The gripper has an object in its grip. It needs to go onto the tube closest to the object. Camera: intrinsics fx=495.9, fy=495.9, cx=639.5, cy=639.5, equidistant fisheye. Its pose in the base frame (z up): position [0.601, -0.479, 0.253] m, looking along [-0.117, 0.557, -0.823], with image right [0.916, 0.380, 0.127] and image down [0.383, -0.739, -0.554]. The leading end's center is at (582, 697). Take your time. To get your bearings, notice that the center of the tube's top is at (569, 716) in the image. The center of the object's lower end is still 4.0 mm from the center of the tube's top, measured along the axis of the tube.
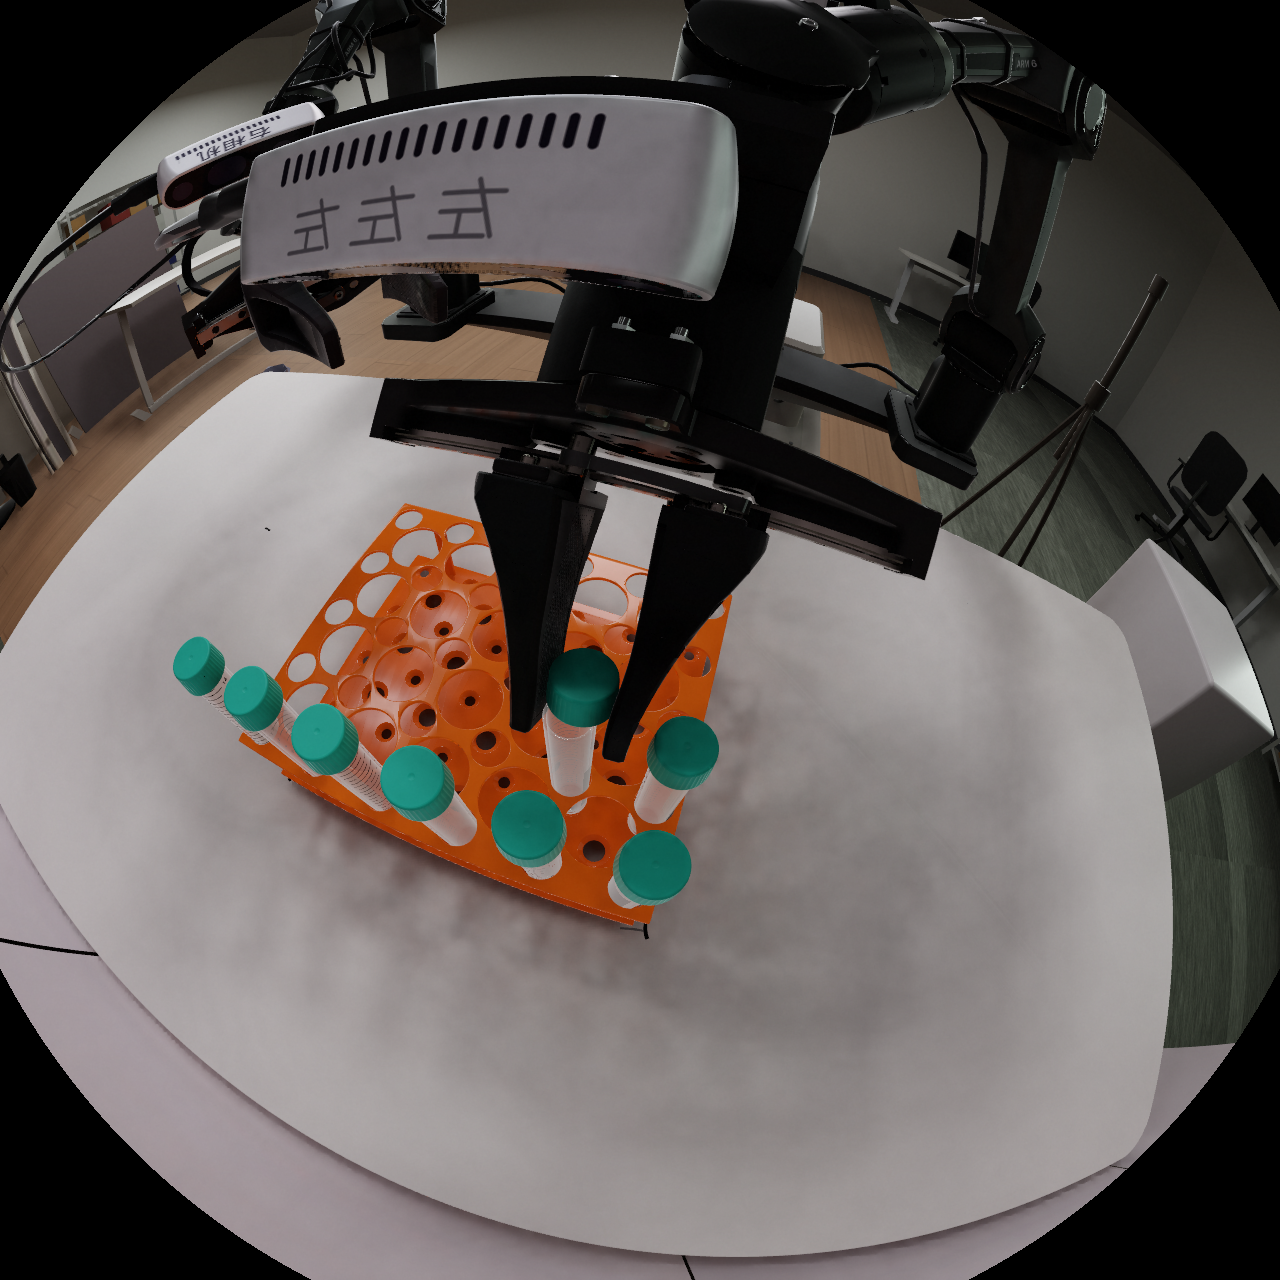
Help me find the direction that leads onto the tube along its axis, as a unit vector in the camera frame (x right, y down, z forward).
[-0.13, 0.55, 0.82]
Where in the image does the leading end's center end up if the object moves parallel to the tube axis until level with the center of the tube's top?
(581, 703)
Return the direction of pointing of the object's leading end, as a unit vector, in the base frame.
[0.03, -0.13, -0.99]
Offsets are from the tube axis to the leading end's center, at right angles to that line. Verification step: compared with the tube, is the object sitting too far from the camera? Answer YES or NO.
YES
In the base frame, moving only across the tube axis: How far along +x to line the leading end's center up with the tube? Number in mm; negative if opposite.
-1
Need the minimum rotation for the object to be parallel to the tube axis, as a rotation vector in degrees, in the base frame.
[7, 2, 0]
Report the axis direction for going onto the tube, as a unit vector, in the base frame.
[0.00, 0.00, -1.00]
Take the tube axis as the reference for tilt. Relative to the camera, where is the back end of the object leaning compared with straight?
Away from the camera
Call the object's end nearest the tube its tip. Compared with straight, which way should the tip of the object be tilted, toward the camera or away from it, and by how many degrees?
Away from the camera, 7°
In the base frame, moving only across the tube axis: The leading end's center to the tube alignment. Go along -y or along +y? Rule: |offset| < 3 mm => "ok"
-y
